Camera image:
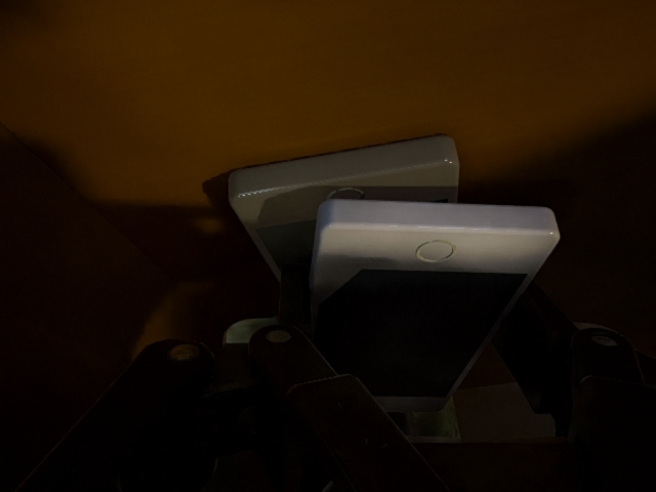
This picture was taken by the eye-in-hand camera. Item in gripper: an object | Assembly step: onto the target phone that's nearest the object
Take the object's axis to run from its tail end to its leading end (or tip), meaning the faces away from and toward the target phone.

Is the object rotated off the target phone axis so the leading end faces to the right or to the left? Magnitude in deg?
right, 3 degrees
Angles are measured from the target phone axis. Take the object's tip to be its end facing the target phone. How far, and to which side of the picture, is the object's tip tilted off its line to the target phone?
3° to the right
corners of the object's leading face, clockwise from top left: (319, 194), (558, 205), (438, 393), (294, 390)
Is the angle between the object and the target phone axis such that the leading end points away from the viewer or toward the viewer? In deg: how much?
away, 10 degrees
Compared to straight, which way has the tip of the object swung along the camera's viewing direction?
Away from the camera
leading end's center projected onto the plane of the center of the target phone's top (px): (387, 270)
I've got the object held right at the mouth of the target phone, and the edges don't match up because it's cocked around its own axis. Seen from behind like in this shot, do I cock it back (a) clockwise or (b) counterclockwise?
b
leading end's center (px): (394, 320)
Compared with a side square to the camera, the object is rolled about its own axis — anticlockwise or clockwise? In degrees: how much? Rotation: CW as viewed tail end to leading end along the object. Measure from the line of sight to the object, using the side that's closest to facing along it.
clockwise, 13 degrees
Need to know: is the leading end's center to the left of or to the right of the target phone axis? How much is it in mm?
right, 6 mm
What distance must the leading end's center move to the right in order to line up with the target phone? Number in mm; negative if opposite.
-6
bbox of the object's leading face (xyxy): [294, 194, 558, 393]
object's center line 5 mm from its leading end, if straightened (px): (397, 337)
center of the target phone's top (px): (366, 273)
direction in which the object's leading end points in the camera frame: [-0.01, -0.82, 0.57]
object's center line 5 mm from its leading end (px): (396, 336)
